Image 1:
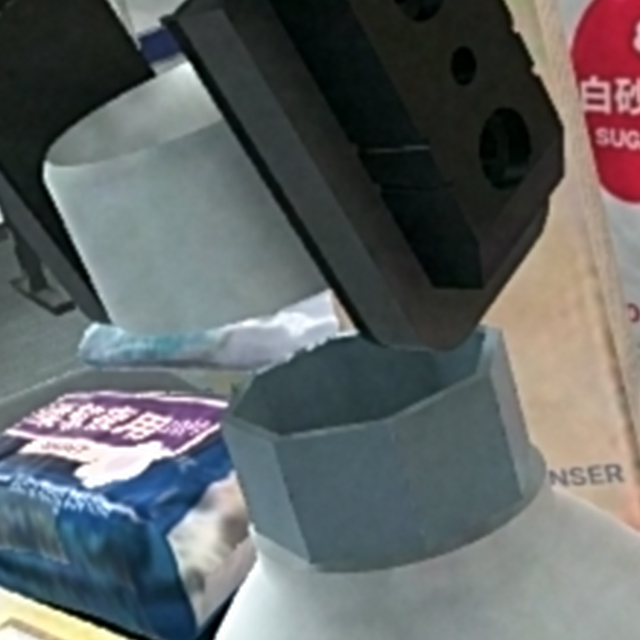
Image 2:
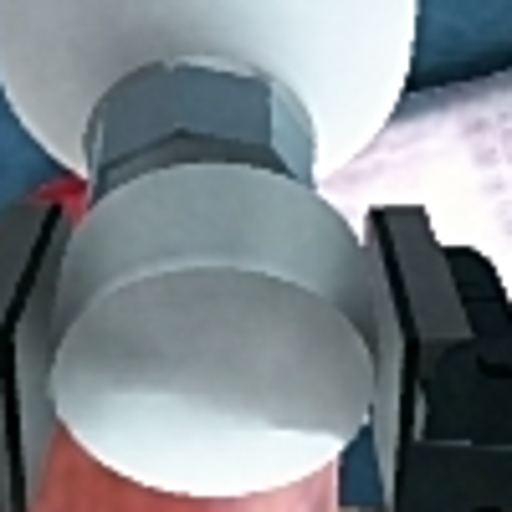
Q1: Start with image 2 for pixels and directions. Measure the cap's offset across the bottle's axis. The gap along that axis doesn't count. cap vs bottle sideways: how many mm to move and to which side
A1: 2.0 mm, left

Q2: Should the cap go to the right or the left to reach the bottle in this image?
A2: The left

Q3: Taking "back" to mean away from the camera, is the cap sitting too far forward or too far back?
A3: too far forward

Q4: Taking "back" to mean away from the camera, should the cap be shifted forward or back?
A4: back

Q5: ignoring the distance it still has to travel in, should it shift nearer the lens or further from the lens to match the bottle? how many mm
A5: further from the lens, 4.1 mm

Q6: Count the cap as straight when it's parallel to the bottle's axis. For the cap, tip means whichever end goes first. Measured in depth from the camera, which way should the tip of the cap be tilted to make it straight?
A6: Toward the camera
